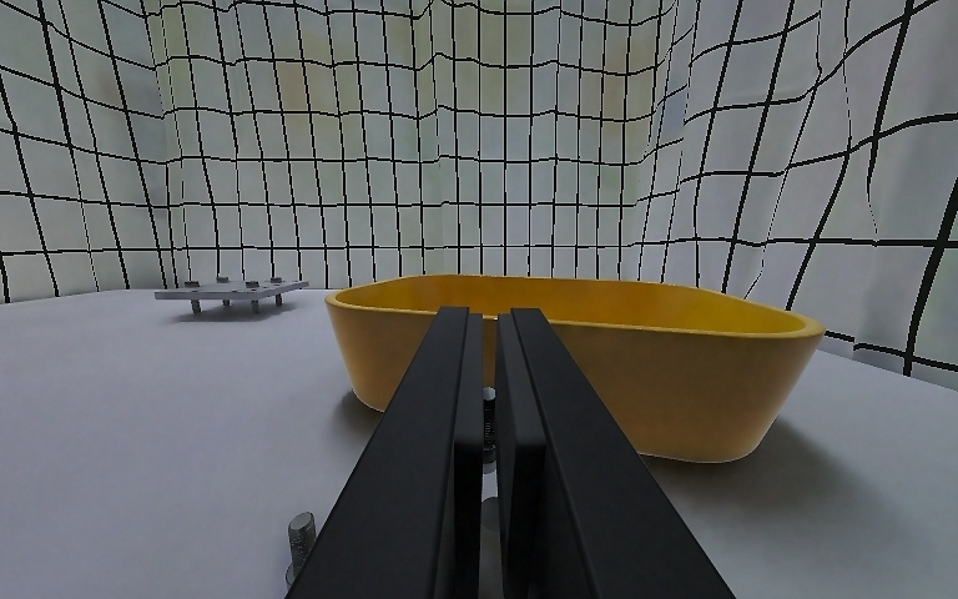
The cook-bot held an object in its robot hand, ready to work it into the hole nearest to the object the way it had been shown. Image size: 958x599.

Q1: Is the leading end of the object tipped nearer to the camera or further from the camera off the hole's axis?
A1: further
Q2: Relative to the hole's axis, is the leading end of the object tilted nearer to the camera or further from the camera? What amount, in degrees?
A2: further, 20°
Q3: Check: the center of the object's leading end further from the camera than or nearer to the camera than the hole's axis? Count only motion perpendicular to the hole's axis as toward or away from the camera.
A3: further
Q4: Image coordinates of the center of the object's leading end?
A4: [484, 458]
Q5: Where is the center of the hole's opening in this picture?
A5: [495, 513]
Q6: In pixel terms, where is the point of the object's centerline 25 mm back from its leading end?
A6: [487, 396]
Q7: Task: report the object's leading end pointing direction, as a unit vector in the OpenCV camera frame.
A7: [-0.02, 0.86, 0.51]
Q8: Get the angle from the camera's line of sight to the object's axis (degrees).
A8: 30°
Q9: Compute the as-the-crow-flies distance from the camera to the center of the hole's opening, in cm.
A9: 9.7 cm
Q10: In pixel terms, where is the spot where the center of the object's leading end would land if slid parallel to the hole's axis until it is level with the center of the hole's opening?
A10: [483, 505]
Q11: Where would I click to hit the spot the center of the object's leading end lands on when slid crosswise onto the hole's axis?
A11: [497, 465]
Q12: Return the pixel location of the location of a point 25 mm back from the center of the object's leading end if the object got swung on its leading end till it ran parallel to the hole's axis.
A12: [486, 373]
